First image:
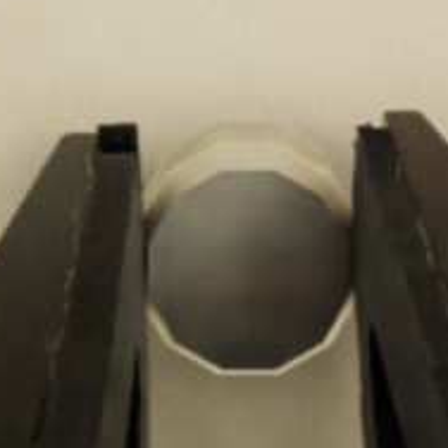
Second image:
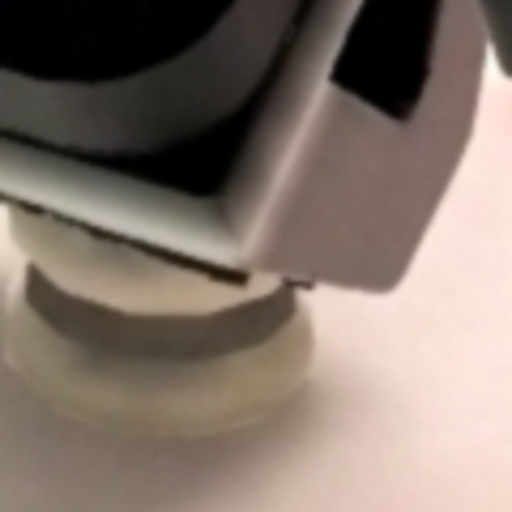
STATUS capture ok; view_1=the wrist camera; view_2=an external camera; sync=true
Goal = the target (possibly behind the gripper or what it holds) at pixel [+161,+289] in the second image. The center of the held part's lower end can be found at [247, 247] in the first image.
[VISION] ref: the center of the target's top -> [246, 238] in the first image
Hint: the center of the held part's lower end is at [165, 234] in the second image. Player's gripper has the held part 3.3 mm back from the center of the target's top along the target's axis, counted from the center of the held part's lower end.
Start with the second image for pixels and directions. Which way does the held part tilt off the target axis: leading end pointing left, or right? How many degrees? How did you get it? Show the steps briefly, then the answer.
Leading end at [165, 234]
10 mm back along its center line: [166, 71]
If it were straight, that would be at [172, 66]
The difference has a component of 5.3 px left
At about 19.97 px/mm, that's 5.3 / 19.97 = 0.3 mm
Its rear end leans asin(0.3 / 10) = 2° that way, so its leading end points right
Answer: Right, 2°
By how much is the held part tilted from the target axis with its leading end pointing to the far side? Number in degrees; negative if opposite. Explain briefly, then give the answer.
If it were straight, the held part would be seen about 59° from end-on
It's seen about 55° from end-on
Its rear end leans 59 - 55 = 4° to the near side, so its leading end points to the far side
Answer: 4
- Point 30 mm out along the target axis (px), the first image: [260, 393]
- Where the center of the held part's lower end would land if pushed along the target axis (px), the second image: [162, 287]
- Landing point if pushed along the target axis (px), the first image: [245, 235]
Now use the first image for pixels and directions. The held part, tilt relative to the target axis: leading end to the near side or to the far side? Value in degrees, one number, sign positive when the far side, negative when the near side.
-4
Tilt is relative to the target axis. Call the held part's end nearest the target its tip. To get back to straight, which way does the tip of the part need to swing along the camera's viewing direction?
Away from the camera
